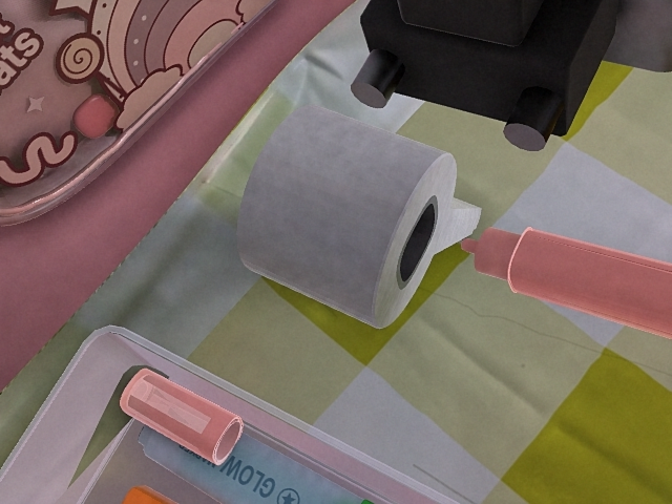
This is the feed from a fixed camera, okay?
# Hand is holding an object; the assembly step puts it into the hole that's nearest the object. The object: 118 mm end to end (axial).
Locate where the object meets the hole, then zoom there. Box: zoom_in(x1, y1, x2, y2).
zoom_in(292, 100, 672, 480)
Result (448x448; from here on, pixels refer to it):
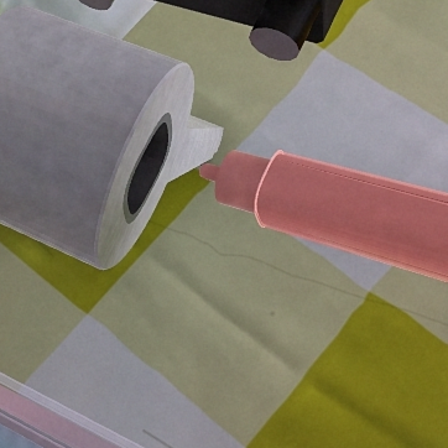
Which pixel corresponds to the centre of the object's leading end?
(200, 169)
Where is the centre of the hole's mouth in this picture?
(148, 169)
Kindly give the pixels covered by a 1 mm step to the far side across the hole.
1.1
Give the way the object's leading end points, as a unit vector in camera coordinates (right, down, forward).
[-0.80, -0.25, 0.55]
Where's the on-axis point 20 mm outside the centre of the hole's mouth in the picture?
(235, 204)
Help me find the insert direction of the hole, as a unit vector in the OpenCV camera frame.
[-0.87, -0.37, 0.33]
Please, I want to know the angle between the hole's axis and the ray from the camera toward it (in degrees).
77
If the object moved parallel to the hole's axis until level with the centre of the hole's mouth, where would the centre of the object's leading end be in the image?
(153, 150)
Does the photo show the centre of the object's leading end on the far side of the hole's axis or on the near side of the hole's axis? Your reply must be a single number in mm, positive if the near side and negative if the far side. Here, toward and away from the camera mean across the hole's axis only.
2.8
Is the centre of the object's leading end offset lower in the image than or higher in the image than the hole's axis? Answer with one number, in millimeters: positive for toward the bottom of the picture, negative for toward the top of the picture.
-4.1
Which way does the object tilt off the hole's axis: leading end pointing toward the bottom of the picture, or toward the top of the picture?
down
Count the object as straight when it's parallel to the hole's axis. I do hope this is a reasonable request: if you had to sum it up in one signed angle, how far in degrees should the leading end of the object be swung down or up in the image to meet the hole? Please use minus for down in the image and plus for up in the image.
+6°
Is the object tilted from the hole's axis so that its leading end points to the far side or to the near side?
far side
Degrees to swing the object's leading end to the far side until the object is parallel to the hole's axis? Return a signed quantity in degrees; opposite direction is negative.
-14
